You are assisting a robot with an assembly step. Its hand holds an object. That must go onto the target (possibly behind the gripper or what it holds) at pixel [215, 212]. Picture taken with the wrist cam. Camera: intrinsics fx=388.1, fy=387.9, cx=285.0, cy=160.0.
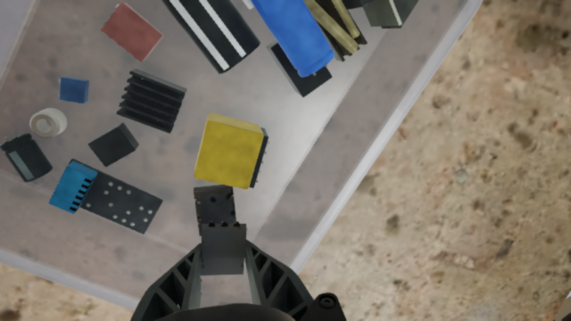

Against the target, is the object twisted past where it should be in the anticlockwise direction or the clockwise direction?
clockwise
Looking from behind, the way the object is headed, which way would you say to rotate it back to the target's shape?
Counterclockwise.
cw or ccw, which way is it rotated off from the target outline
cw
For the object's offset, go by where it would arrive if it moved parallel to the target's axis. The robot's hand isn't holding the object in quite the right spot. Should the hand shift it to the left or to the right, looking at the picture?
It should shift it to the left.
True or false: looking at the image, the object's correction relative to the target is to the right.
False
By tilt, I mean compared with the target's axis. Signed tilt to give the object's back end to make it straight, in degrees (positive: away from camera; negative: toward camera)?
-7°
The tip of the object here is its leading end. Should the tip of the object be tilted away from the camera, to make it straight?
Yes
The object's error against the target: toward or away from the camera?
Away
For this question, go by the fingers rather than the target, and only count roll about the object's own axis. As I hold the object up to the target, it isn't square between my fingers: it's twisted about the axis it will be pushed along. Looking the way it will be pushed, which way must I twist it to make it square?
Counterclockwise
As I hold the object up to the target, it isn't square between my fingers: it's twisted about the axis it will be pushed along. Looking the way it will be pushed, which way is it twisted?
Clockwise
